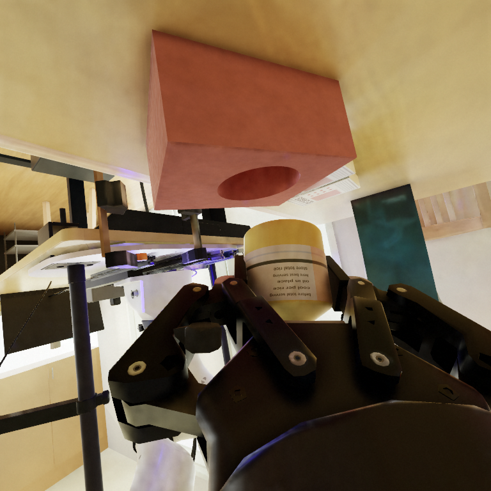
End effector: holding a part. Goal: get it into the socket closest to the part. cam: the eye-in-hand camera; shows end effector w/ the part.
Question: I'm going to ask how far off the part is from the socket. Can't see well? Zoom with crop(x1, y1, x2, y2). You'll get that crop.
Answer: crop(180, 100, 450, 370)
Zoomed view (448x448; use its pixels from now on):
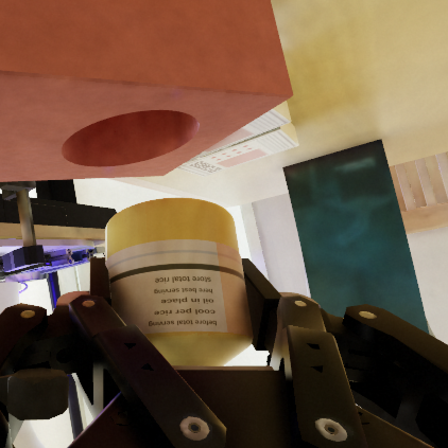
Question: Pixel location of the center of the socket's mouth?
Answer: (129, 142)
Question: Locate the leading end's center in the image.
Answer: (168, 224)
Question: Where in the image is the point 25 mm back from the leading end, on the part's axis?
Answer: (172, 279)
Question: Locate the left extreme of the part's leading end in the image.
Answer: (108, 229)
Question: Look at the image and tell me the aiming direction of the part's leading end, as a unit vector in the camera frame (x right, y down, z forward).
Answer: [-0.01, -0.92, 0.39]
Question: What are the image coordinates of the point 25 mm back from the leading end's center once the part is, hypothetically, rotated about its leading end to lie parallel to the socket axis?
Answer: (179, 281)
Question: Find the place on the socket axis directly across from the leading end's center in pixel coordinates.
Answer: (145, 224)
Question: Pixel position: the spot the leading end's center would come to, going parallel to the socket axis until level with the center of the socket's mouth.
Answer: (153, 146)
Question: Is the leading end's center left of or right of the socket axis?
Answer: Right
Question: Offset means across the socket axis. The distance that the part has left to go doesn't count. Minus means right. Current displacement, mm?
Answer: -9.4 mm
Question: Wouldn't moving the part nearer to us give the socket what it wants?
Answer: Yes
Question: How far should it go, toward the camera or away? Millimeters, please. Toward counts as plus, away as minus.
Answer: +10.9 mm
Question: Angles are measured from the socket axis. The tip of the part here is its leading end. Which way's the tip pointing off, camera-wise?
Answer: Away from the camera.
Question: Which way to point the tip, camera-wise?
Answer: Toward the camera.
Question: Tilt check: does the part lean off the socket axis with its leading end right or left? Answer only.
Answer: Right
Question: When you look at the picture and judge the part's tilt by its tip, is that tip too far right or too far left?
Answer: The tip is too far right.
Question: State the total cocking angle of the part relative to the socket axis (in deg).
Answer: 18
